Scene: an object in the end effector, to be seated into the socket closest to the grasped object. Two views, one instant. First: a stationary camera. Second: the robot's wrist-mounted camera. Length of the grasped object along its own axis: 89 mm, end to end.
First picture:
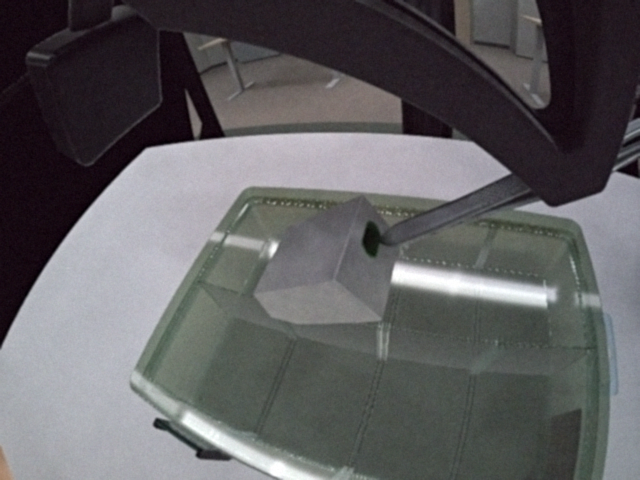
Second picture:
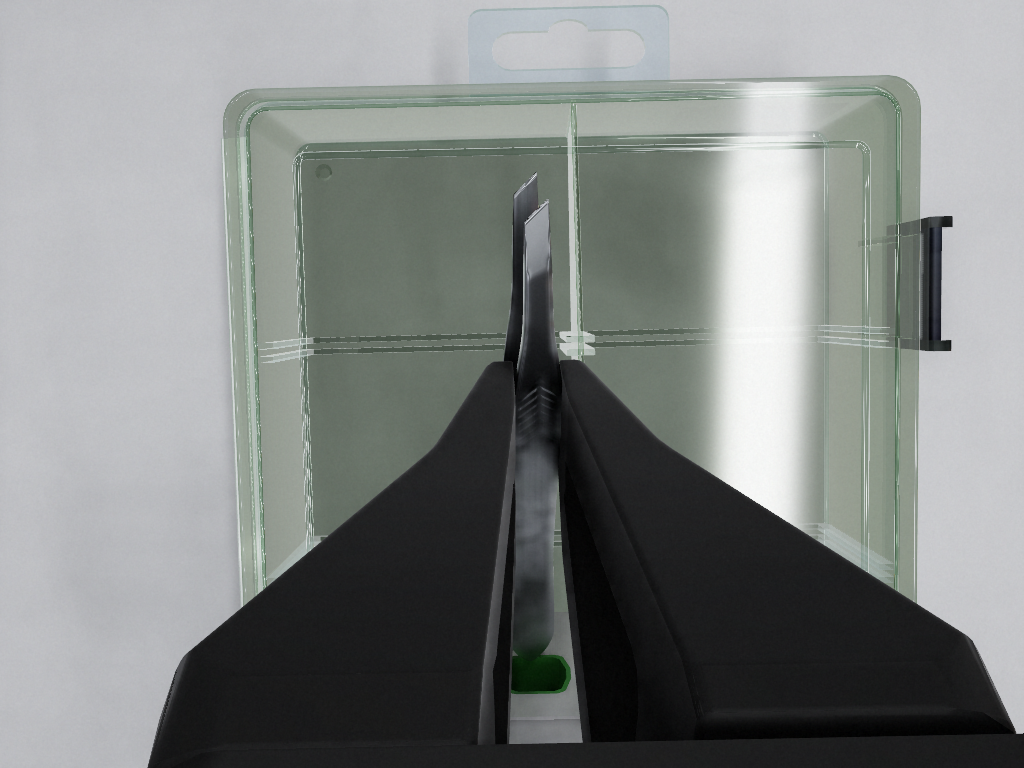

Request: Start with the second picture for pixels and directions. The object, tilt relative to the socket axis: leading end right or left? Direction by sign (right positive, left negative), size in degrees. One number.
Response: 0.1
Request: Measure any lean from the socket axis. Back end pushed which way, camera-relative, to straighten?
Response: Away from the camera.
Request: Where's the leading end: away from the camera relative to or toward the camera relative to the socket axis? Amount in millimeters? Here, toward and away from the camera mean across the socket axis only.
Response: Away, 2.5 mm
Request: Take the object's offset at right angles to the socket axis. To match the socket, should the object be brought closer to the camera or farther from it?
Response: Closer
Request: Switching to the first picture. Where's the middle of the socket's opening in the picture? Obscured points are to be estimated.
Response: [371, 238]
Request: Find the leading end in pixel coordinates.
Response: [380, 241]
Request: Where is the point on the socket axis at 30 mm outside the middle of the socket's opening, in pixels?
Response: [469, 209]
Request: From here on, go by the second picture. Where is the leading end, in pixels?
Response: [530, 656]
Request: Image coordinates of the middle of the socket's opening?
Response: [534, 674]
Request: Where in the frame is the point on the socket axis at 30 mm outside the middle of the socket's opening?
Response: [535, 545]
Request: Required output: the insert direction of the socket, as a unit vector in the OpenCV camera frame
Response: [0.01, 0.81, 0.59]
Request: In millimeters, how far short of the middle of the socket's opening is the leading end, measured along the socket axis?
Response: 1.3 mm
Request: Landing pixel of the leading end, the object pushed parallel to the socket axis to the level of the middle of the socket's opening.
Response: [530, 661]
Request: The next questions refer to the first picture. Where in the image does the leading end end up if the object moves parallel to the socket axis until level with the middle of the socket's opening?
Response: [377, 242]
